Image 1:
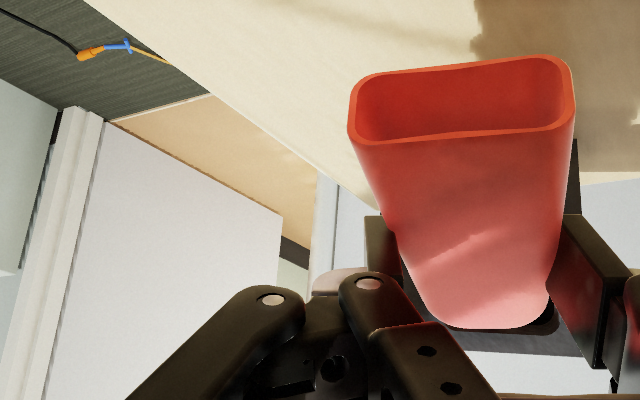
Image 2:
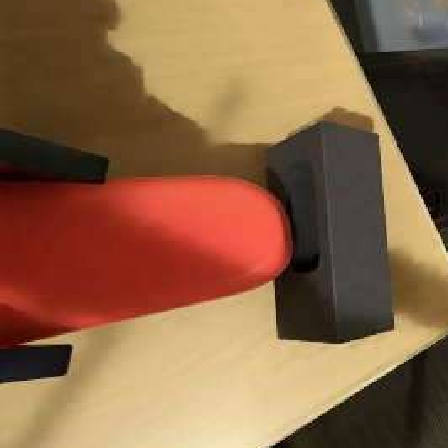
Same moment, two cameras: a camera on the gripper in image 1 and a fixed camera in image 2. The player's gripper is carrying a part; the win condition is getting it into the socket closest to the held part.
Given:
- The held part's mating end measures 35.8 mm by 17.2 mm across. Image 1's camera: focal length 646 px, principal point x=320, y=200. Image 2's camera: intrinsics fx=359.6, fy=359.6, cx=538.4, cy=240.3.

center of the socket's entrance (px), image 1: x=499, y=303
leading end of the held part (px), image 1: x=487, y=308
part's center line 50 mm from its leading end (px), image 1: x=475, y=235
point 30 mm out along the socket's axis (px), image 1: x=506, y=323
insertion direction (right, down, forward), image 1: [0.21, -0.03, 0.98]
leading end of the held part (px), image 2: x=287, y=228
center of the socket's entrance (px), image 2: x=301, y=216
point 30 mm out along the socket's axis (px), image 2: x=179, y=212
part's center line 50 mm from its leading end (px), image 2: x=63, y=257
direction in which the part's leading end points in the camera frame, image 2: [0.88, -0.17, 0.44]
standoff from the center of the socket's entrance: 4.6 mm
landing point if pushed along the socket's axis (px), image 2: x=303, y=228
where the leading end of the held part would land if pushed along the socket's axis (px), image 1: x=486, y=305
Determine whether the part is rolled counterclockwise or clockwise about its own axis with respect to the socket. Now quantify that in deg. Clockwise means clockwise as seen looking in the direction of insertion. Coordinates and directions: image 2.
counterclockwise, 3°
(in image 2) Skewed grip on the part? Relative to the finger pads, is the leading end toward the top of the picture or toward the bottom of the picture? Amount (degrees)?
up, 13°
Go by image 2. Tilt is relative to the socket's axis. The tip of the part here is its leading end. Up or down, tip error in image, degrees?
Up 10°
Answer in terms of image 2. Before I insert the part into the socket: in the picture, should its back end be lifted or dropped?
Lifted
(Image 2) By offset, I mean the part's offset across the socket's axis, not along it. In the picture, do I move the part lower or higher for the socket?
Move it higher in the picture.
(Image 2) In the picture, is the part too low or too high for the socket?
It's too low in the picture.
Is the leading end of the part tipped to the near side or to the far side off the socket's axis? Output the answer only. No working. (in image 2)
near side
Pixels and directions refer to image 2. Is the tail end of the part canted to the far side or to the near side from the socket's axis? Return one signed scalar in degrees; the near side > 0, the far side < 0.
-32
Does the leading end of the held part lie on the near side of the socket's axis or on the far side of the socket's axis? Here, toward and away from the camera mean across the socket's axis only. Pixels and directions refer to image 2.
near side
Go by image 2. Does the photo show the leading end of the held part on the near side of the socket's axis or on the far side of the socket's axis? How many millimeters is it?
near side, 1.4 mm
